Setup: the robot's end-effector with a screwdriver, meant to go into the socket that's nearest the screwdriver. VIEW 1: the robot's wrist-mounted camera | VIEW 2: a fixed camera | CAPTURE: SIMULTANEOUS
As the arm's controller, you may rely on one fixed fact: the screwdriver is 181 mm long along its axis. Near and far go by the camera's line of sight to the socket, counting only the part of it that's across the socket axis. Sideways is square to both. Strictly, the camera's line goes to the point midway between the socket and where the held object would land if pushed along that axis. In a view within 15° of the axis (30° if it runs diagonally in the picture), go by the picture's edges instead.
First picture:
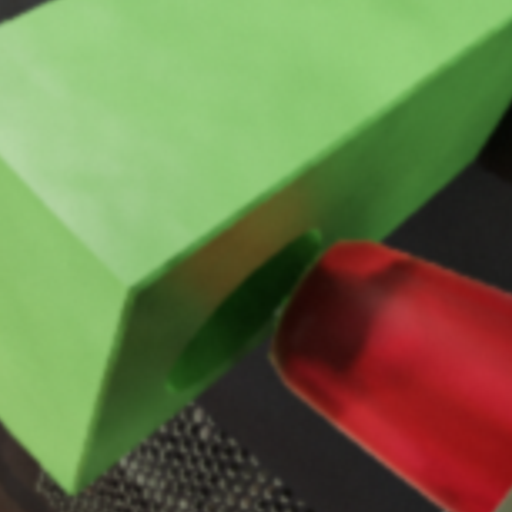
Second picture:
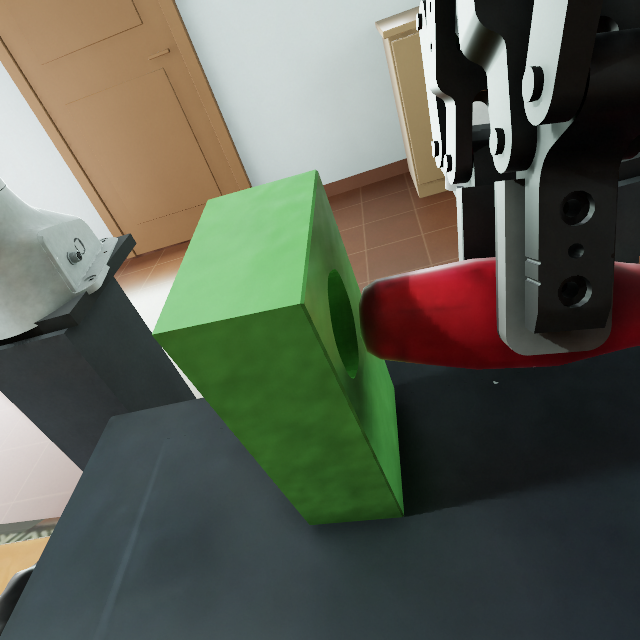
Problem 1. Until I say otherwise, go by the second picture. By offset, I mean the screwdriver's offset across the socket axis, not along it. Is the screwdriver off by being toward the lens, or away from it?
Away from the lens, 6.1 mm.
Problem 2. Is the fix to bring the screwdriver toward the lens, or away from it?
Toward the lens, 6.1 mm.
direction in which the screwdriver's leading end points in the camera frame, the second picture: [-1.00, 0.06, 0.07]
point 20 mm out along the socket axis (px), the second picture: [423, 307]
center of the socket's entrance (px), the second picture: [344, 323]
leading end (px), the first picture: [294, 292]
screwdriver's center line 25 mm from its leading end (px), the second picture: [455, 314]
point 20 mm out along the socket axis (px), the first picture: [363, 420]
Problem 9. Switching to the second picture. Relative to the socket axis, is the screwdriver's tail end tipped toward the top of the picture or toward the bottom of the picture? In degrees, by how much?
down, 8 degrees
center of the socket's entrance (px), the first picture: [246, 313]
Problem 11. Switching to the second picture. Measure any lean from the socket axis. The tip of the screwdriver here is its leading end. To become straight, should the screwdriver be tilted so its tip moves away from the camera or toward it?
It should be tilted so its tip moves away from the camera.
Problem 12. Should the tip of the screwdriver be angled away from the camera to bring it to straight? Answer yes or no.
yes
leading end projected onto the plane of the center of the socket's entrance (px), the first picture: [277, 277]
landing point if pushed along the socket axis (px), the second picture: [349, 322]
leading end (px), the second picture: [359, 320]
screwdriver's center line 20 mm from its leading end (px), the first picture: [432, 373]
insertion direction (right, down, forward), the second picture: [-0.95, 0.19, 0.25]
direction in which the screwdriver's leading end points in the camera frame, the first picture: [-0.86, -0.49, 0.13]
